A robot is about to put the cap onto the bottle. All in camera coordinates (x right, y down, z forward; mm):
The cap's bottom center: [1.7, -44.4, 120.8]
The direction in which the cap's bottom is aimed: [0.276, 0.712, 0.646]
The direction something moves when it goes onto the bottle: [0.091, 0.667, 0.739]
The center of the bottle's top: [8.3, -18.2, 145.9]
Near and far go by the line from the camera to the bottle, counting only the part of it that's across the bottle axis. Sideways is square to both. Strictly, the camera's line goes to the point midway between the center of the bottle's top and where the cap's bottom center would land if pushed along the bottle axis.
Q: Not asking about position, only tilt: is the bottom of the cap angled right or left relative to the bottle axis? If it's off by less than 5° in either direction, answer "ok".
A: right
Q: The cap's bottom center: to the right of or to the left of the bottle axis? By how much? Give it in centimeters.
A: left, 0.3 cm
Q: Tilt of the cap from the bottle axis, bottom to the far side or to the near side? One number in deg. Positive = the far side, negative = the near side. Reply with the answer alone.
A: -6
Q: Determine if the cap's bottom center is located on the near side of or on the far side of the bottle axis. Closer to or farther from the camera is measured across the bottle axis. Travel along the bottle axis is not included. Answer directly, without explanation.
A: far side
